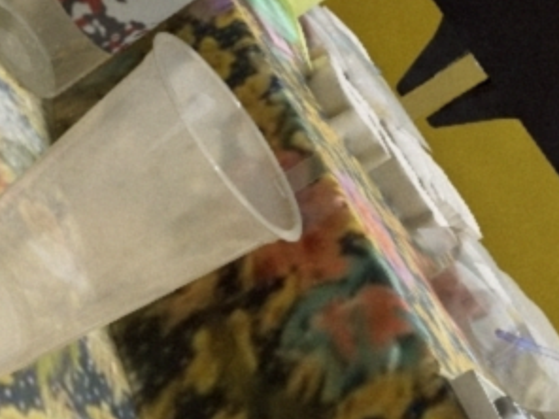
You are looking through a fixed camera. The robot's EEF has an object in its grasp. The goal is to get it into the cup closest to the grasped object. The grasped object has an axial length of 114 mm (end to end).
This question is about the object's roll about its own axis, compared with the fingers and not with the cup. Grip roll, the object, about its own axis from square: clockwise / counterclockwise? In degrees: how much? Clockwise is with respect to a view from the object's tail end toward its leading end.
Unclear from this view: probably between 10° clockwise and 31° counterclockwise. A closer look or another angle would help.
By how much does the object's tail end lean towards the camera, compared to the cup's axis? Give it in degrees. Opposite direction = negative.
25
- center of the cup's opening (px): (231, 130)
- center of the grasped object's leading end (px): (279, 189)
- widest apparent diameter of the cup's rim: 227 px
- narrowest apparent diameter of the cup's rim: 52 px
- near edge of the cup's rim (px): (203, 142)
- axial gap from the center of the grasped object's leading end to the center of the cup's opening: 2.5 mm
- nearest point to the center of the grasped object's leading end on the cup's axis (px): (237, 126)
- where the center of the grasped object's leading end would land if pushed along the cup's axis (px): (273, 193)
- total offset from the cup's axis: 24.9 mm
